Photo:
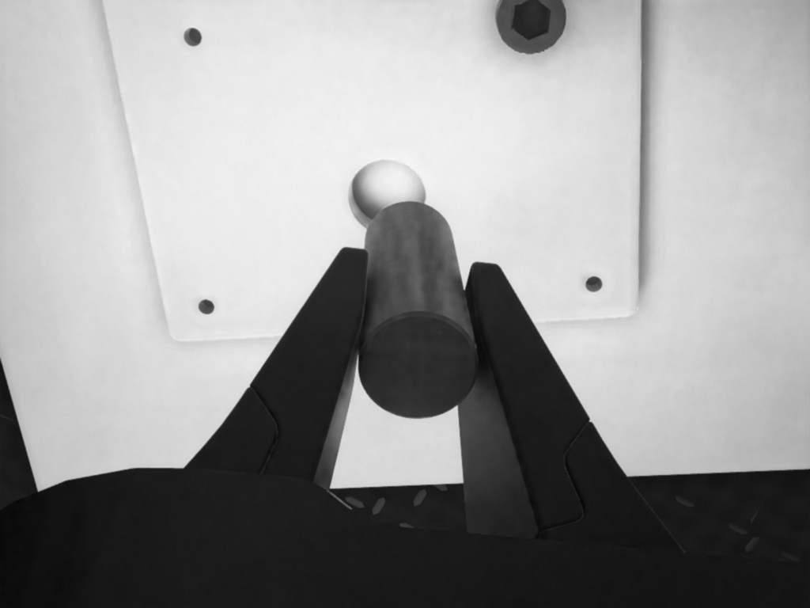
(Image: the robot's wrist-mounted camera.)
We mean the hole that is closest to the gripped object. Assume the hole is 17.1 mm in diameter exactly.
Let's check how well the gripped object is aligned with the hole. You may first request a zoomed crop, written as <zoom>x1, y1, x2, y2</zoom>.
<zoom>240, 20, 620, 400</zoom>
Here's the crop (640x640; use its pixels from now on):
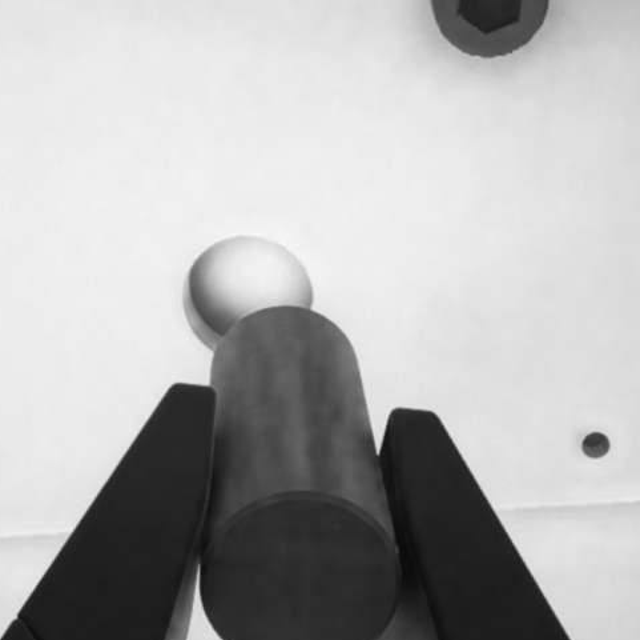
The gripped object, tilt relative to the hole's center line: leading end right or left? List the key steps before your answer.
Leading end at (284, 376)
30 mm back along its center line: (293, 488)
If it were straight, that would be at (267, 485)
The difference has a component of 26.2 px right
At about 11.07 px/mm, that's 26.2 / 11.07 = 2.4 mm
Its tail end leans asin(2.4 / 30) = 5° that way, so its leading end points left
Answer: left
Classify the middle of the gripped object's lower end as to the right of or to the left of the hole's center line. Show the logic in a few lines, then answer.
Leading end at (284, 376), hole at (248, 299)
Gap along the axis ≈ 39.2 mm
Pushed straight in, it lands at (300, 277)
Its miss has a component of 46.7 px right
Scale that way ≈ 7.61 px/mm
Offset = 46.7 / 7.61 = 6.1 mm
Answer: right
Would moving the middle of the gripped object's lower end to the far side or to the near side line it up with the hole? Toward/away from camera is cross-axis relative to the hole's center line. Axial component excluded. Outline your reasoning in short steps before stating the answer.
Leading end at (284, 376), hole at (248, 299)
Gap along the axis ≈ 39.2 mm
Pushed straight in, it lands at (300, 277)
Its miss has a component of 32.5 px to the near side
Scale that way ≈ 7.37 px/mm
Offset = 32.5 / 7.37 = 4.4 mm
Answer: far side
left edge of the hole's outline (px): (183, 285)
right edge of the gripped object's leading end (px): (357, 389)
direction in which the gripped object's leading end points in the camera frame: [-0.02, -0.40, 0.92]
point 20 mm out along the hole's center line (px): (235, 346)
